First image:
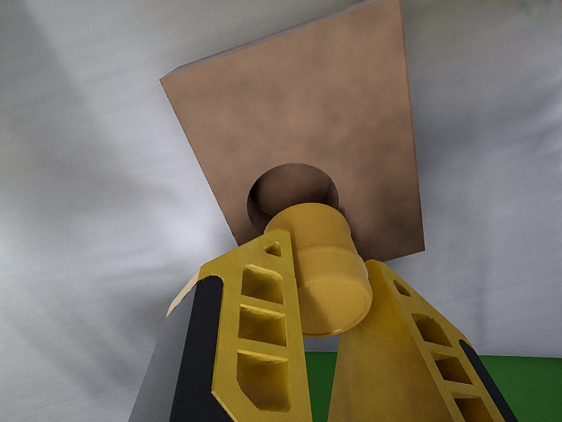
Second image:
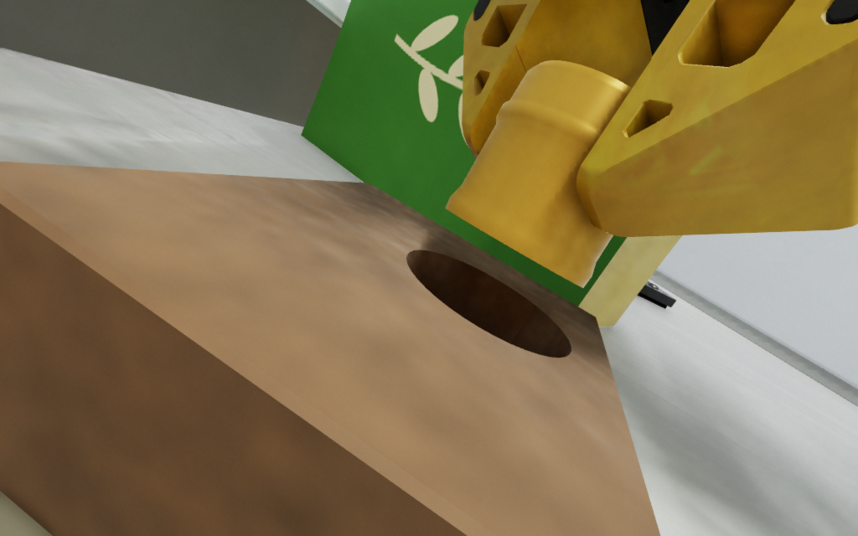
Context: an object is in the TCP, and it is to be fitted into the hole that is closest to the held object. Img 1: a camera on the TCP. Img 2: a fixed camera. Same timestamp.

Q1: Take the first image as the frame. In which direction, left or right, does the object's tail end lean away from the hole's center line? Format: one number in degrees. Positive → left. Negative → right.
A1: -1
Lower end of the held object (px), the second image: (512, 246)
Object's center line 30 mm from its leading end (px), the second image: (588, 120)
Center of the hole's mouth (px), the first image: (293, 206)

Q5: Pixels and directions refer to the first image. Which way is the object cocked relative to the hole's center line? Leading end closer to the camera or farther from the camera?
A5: Closer

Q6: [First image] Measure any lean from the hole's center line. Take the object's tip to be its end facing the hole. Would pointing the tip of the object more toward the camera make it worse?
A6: Yes
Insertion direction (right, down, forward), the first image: [-0.07, -0.51, 0.86]
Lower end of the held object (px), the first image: (305, 237)

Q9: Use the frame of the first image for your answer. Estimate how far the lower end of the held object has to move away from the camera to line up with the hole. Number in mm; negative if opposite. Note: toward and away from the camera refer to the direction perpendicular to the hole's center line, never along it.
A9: -9.2

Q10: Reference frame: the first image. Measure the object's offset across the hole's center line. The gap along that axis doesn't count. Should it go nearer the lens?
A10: Yes
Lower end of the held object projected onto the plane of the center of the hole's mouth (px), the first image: (302, 223)

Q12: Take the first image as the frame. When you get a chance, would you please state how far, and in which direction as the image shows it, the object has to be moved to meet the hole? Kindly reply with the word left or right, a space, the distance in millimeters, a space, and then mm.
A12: left 2.3 mm

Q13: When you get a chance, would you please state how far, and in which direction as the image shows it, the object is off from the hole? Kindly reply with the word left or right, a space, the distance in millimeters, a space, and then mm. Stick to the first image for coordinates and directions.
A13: right 2.3 mm
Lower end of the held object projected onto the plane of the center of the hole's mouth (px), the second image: (489, 285)
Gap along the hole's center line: 10.0 mm
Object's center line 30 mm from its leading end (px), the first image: (321, 300)
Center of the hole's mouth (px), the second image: (488, 298)
